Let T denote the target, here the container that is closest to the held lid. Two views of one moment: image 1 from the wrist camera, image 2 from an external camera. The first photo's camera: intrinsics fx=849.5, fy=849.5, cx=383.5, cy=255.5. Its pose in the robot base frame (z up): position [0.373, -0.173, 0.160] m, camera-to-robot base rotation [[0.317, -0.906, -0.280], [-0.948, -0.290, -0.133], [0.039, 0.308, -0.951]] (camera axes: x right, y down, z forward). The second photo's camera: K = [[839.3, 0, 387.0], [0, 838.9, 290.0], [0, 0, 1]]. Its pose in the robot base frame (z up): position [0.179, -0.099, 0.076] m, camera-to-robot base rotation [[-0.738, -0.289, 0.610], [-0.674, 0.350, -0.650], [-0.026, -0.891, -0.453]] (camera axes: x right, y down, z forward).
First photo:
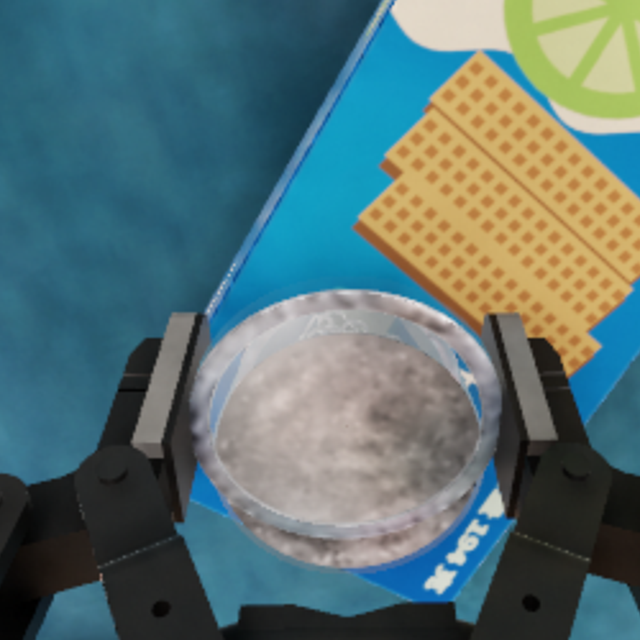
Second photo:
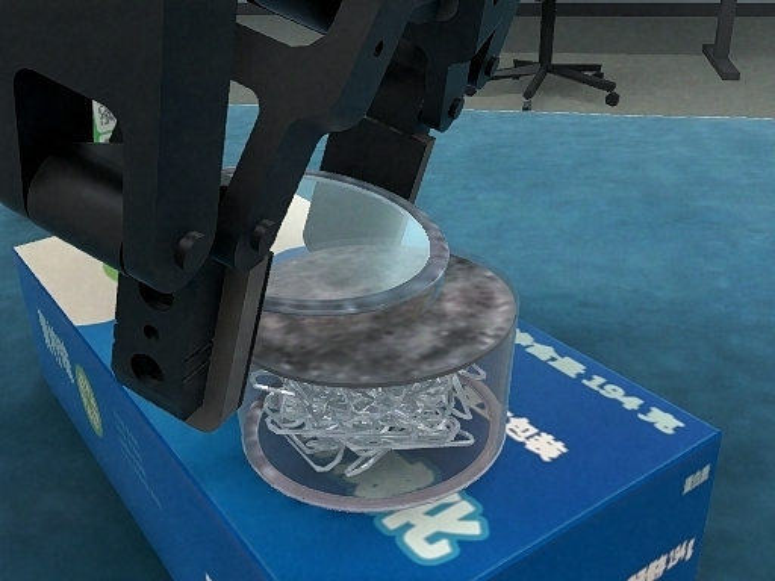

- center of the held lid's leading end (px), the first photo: (346, 406)
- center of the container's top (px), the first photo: (349, 456)
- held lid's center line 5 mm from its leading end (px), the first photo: (347, 422)
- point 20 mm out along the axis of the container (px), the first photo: (349, 512)
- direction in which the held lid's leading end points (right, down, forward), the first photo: [-0.06, -0.48, 0.88]
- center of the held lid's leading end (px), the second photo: (293, 254)
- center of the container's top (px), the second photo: (369, 303)
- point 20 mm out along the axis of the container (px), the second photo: (365, 207)
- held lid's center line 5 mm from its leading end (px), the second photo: (296, 232)
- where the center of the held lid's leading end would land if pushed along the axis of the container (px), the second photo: (296, 290)
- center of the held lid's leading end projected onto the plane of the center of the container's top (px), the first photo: (346, 388)

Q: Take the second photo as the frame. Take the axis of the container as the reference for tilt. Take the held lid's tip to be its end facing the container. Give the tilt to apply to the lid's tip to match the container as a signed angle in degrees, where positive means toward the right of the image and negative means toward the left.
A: +10°

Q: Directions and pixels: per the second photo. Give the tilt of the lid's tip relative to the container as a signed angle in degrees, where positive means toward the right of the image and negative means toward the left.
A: -10°

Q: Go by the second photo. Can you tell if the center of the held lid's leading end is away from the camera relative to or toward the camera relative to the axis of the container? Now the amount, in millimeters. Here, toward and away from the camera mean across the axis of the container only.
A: 7.5 mm away

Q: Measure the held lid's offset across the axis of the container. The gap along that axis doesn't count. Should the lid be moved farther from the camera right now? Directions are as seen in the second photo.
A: No

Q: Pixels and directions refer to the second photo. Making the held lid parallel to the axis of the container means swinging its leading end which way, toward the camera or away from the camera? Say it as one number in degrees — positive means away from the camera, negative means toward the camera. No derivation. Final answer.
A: -4

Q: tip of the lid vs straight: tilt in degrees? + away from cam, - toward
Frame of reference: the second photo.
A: +4°

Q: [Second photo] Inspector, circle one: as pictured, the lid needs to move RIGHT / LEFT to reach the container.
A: Right

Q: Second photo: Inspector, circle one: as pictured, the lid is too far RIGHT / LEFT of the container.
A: Left
